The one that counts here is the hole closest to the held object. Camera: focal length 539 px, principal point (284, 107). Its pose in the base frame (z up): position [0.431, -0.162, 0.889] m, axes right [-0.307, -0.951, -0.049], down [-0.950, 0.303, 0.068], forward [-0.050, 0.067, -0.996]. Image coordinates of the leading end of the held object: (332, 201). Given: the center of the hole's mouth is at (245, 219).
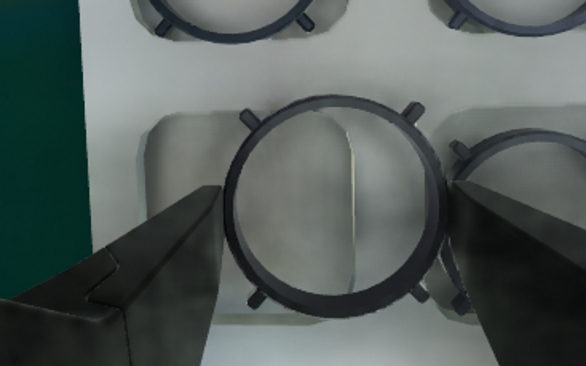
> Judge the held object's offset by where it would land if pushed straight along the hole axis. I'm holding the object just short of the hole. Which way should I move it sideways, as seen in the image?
Left.
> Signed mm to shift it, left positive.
20.4 mm
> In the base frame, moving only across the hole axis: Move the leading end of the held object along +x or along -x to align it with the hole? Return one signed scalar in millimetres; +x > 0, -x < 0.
-0.9
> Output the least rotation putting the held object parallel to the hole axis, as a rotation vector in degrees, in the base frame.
[-3, 1, 0]
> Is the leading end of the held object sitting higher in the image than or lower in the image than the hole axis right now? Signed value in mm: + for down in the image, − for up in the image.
-7.5
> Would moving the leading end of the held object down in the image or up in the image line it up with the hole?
down
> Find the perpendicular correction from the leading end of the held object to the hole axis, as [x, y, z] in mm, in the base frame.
[-0.9, 21.7, 0.0]
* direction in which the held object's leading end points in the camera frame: [0.00, -0.06, 1.00]
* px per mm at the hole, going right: 4.2
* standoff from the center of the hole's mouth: 11.5 mm
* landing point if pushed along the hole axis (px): (330, 189)
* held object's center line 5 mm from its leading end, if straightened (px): (333, 206)
